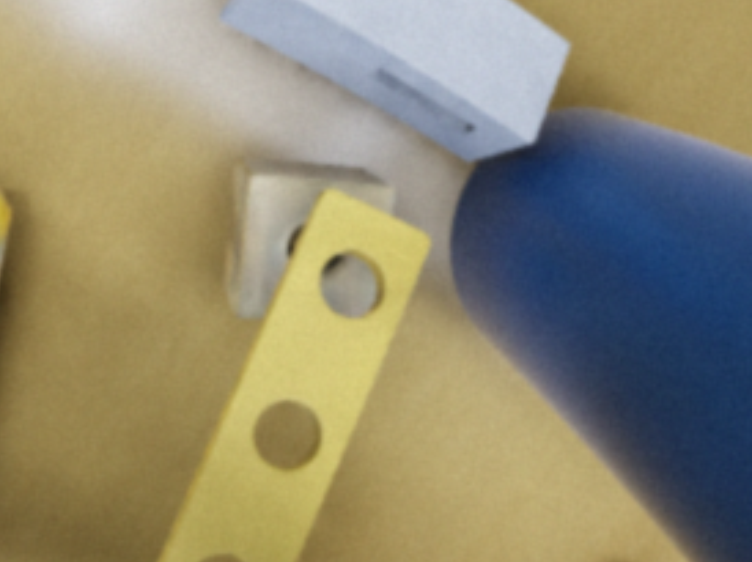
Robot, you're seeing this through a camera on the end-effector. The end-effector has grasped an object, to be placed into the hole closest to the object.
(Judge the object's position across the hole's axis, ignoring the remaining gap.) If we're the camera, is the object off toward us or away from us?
toward us

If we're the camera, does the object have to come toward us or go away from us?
away from us

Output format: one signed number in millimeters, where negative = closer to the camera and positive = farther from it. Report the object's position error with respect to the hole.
-6.3

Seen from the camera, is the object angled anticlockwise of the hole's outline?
Yes
